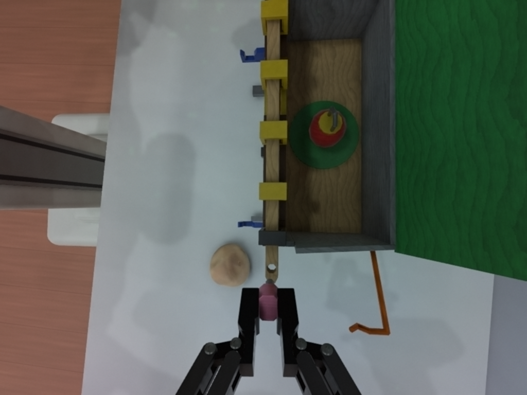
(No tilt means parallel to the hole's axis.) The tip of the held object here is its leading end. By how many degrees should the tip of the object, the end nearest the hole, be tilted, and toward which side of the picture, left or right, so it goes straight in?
3° to the right
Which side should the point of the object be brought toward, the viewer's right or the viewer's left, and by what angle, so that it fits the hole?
The viewer's right, 3°
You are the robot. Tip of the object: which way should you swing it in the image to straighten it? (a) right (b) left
a
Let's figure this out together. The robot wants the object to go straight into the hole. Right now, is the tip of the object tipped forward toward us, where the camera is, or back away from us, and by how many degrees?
Forward toward us, 5 degrees.
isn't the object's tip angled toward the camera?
yes
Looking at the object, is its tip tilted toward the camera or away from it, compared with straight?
toward
